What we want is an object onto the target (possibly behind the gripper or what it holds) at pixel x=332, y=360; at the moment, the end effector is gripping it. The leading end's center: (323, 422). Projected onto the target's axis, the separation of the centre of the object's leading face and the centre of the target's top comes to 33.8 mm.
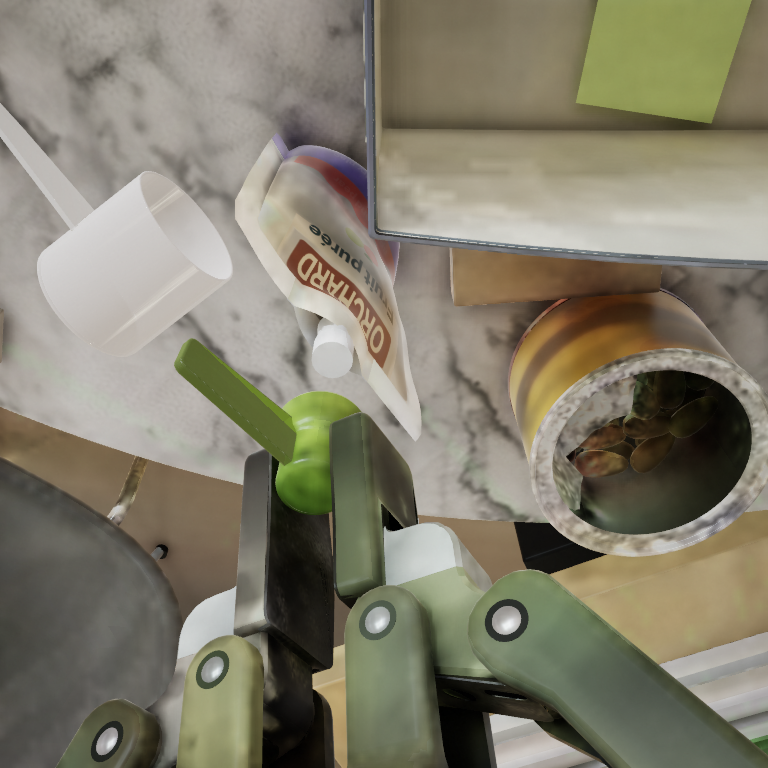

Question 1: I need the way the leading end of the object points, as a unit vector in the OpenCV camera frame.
[0.02, -0.54, 0.84]
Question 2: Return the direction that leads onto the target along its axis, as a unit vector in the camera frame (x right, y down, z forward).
[-0.01, -0.49, 0.87]
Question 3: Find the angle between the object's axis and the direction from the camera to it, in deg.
36 deg
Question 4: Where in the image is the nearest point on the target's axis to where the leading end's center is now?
(324, 439)
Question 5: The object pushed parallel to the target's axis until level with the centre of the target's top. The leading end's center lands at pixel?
(331, 345)
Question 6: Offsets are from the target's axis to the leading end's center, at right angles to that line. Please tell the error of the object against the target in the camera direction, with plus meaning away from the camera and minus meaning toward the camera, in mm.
-3.9 mm
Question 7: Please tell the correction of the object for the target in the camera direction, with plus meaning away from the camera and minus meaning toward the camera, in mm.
+3.9 mm
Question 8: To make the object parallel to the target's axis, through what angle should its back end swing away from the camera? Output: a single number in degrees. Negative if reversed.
-3
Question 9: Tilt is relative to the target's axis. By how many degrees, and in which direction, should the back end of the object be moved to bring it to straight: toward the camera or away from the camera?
3°, toward the camera
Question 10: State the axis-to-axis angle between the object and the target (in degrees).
3 deg
